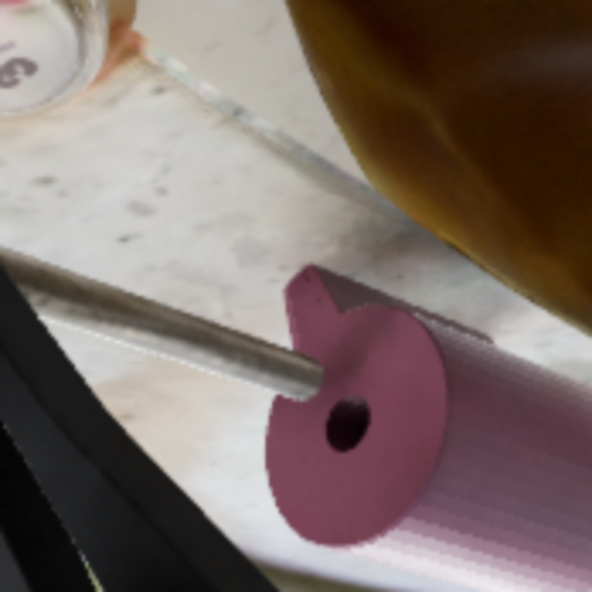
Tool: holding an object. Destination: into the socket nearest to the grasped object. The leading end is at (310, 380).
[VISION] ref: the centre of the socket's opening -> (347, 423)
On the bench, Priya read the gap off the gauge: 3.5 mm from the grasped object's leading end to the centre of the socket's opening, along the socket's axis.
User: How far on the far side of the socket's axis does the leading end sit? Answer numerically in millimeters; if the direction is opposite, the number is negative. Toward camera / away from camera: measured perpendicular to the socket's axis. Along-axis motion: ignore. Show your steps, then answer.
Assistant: Leading end at (310, 380), socket at (347, 423)
Gap along the axis ≈ 3.5 mm
Pushed straight in, it lands at (325, 385)
Its miss has a component of 32.8 px away from the camera
Scale that way ≈ 4.09 px/mm
Offset = 32.8 / 4.09 = 8.0 mm
Final answer: +8.0

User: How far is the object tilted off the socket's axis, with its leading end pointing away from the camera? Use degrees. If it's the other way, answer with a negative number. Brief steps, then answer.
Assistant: Leading end at (310, 380)
50 mm back along its center line: (90, 296)
If it were straight, that would be at (56, 291)
The difference has a component of 28.2 px towards the camera
At about 3.05 px/mm, that's 28.2 / 3.05 = 9.2 mm
Its rear end leans asin(9.2 / 50) = 11° that way, so its leading end points away from the camera
Final answer: +11

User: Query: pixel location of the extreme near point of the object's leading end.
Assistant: (327, 385)

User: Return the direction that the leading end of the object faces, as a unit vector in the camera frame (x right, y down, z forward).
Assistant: [0.77, 0.27, 0.58]
